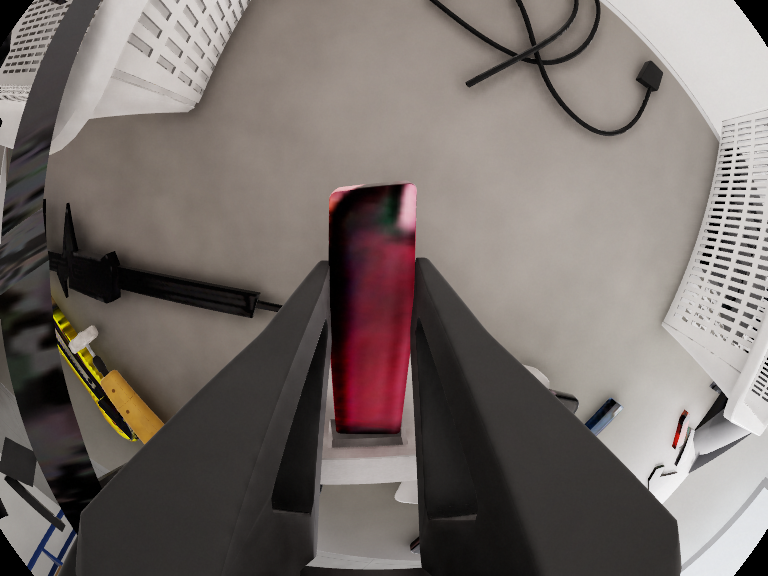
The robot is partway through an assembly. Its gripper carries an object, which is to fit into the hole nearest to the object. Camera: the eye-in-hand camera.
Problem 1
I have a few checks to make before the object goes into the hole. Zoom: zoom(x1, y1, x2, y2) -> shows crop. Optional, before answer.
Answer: zoom(230, 200, 520, 490)
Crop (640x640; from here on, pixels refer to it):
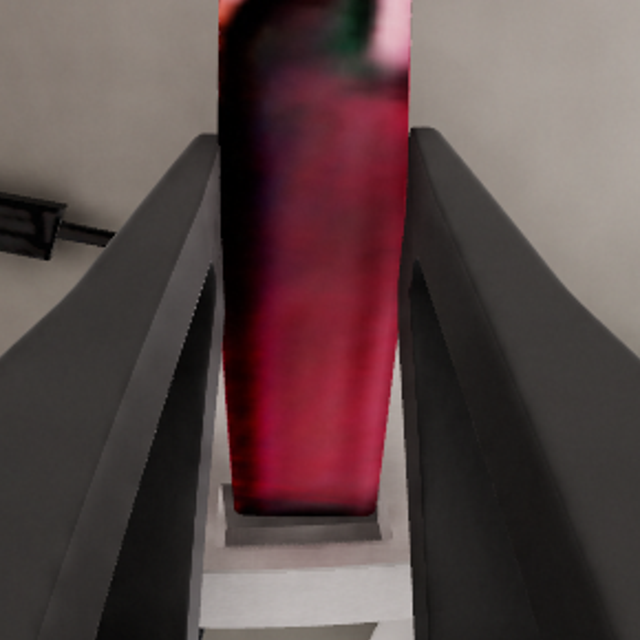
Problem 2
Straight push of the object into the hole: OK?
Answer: Not yet. Tilt the object's tail end 6° further from the camera, pivoting on its leading end. Twist it 3° anticlockwise, as seen from its tail end. Then guide it straight in.
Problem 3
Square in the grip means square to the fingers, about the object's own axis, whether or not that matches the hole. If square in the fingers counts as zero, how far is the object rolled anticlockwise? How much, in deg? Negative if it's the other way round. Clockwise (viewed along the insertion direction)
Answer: 0
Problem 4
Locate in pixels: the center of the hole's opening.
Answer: (302, 512)
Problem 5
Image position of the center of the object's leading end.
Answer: (304, 497)
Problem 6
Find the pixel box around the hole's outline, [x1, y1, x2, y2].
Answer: [214, 477, 393, 546]
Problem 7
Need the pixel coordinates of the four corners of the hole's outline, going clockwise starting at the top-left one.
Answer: (219, 483), (380, 477), (393, 539), (214, 546)
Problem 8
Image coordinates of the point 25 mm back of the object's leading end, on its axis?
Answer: (304, 382)
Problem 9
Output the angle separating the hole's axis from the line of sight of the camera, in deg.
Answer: 46
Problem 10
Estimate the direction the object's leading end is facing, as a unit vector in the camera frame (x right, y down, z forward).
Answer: [-0.03, 0.92, 0.40]
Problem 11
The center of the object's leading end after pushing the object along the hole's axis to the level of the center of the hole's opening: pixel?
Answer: (305, 511)
